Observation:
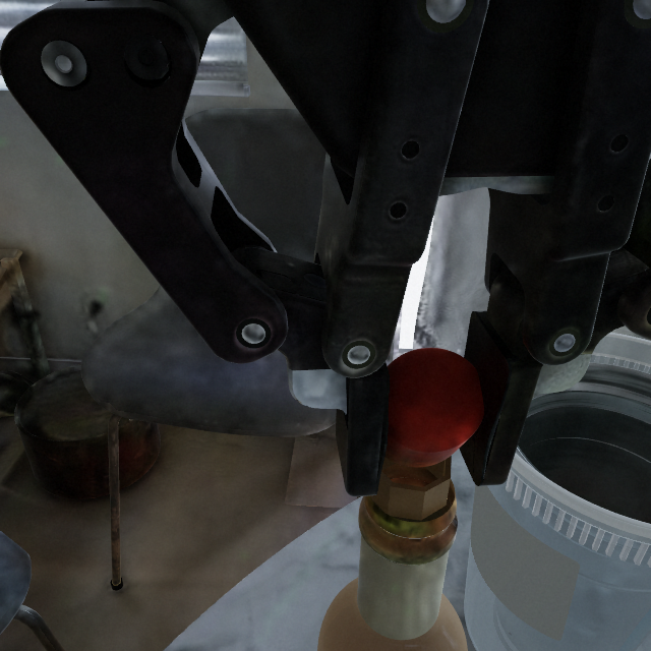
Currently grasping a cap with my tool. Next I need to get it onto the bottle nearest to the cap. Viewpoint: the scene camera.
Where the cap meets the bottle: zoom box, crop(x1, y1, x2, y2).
crop(310, 310, 540, 540)
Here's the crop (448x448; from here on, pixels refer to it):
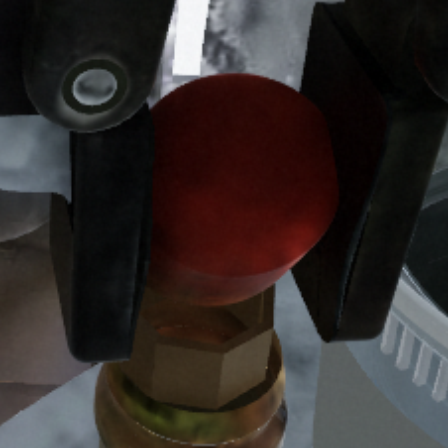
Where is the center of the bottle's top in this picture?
(195, 291)
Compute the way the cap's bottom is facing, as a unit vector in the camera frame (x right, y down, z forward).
[-0.05, 0.46, 0.89]
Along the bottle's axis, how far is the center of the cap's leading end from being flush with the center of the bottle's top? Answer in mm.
13.1 mm
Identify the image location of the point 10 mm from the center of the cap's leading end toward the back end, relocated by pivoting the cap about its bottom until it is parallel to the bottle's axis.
(216, 141)
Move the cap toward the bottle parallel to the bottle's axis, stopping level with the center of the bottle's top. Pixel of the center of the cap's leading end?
(199, 285)
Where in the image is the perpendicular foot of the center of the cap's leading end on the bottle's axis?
(205, 212)
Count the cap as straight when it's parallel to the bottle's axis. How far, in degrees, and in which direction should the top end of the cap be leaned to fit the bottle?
8° to the left
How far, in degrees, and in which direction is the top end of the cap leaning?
8° to the right
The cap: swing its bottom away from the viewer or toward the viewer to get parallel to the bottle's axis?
toward
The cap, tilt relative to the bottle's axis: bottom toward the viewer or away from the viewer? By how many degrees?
away, 30°
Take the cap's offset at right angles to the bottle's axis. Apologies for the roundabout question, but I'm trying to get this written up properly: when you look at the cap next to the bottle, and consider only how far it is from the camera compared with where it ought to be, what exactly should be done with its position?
Move it closer to the camera
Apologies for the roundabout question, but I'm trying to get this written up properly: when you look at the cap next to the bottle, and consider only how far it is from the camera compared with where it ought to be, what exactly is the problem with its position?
It's too far from the camera
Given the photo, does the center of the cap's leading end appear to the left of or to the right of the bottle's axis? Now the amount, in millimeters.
right, 0.3 mm
